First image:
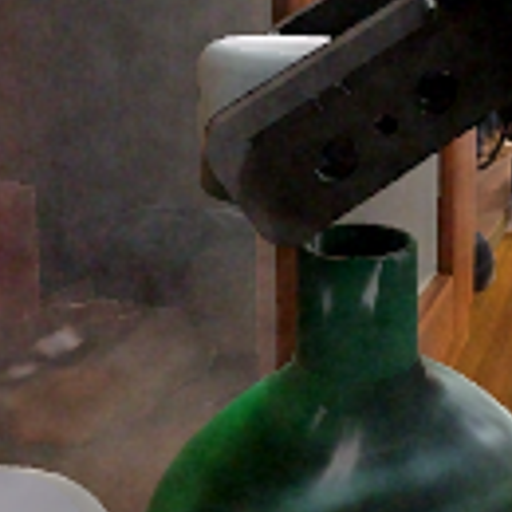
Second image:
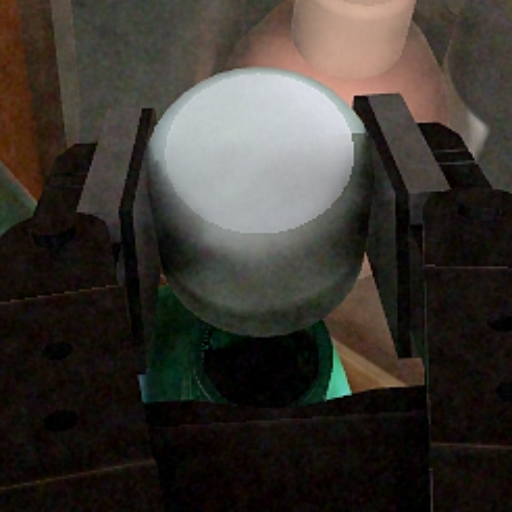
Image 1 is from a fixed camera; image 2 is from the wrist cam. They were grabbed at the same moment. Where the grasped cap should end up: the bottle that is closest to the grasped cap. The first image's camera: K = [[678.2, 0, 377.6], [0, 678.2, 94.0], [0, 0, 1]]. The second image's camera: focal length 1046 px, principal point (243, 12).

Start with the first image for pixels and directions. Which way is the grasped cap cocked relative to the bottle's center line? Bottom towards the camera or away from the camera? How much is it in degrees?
5° away
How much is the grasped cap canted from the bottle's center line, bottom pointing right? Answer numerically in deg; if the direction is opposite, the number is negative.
-2
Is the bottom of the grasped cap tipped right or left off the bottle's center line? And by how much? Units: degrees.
2° left
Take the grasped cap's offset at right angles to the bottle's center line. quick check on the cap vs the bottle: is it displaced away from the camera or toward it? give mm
toward the camera, 2.6 mm
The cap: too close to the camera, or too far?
Too close
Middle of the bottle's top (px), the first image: (357, 241)
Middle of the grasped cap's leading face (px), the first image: (290, 178)
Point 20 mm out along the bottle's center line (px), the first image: (357, 133)
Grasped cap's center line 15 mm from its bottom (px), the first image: (292, 95)
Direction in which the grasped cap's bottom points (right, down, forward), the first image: [-0.05, 0.98, 0.19]
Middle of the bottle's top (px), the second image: (261, 351)
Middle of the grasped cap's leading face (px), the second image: (261, 237)
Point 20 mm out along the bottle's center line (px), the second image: (271, 288)
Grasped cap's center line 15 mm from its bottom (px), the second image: (260, 184)
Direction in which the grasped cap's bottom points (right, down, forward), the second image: [0.03, 0.65, 0.76]
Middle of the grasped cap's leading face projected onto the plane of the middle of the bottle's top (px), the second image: (255, 277)
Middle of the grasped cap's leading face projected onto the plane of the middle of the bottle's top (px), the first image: (291, 247)
